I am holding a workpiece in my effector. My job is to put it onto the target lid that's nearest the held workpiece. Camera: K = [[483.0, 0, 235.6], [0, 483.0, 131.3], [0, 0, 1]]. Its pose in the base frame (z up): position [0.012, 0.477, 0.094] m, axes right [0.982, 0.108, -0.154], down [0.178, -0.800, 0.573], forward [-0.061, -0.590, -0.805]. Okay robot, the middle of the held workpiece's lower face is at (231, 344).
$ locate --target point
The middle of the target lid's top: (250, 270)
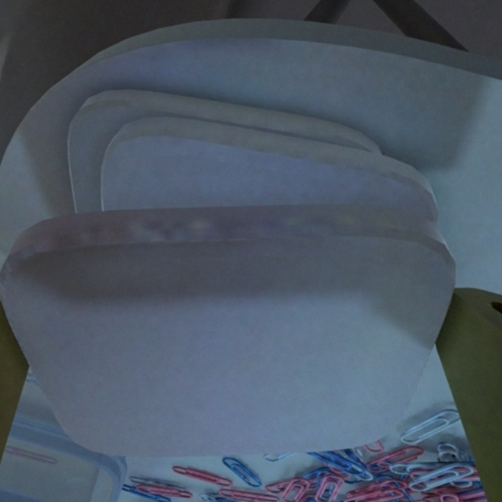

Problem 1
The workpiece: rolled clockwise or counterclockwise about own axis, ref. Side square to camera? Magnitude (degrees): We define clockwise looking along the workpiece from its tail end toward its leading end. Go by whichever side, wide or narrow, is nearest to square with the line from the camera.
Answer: counterclockwise, 0.5°
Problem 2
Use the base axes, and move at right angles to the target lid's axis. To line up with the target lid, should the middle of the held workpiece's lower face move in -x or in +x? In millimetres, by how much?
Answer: +x, 1.8 mm
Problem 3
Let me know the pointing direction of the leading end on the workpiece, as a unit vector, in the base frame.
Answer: [-0.18, -0.02, -0.98]
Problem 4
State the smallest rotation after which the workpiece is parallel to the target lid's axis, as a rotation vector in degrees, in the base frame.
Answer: [1, -10, 0]
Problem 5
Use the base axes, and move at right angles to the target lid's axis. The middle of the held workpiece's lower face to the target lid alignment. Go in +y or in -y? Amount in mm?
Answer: -y, 6.7 mm
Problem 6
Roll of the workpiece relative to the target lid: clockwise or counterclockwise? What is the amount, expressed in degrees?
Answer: counterclockwise, 7.0°
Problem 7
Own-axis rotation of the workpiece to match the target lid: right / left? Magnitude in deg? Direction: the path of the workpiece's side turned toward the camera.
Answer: right, 7.0°
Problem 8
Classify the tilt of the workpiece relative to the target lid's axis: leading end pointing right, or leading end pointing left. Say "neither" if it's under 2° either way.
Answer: left
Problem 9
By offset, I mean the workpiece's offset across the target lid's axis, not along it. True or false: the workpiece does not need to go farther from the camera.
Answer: False
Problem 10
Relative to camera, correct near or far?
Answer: Far
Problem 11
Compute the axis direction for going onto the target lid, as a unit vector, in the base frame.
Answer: [0.00, 0.00, -1.00]
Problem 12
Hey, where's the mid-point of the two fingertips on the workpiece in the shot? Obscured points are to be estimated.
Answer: (230, 314)
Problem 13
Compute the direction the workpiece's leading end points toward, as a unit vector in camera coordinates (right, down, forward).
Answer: [-0.02, -0.58, 0.81]
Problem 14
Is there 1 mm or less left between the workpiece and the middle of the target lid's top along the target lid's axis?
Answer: no
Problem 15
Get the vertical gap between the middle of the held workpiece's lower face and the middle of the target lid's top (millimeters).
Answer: 25.1 mm
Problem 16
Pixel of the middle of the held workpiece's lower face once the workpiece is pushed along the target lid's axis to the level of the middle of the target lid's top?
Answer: (247, 251)
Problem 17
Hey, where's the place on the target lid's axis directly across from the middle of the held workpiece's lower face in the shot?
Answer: (236, 362)
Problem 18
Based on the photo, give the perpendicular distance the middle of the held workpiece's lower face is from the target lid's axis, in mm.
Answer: 6.9 mm
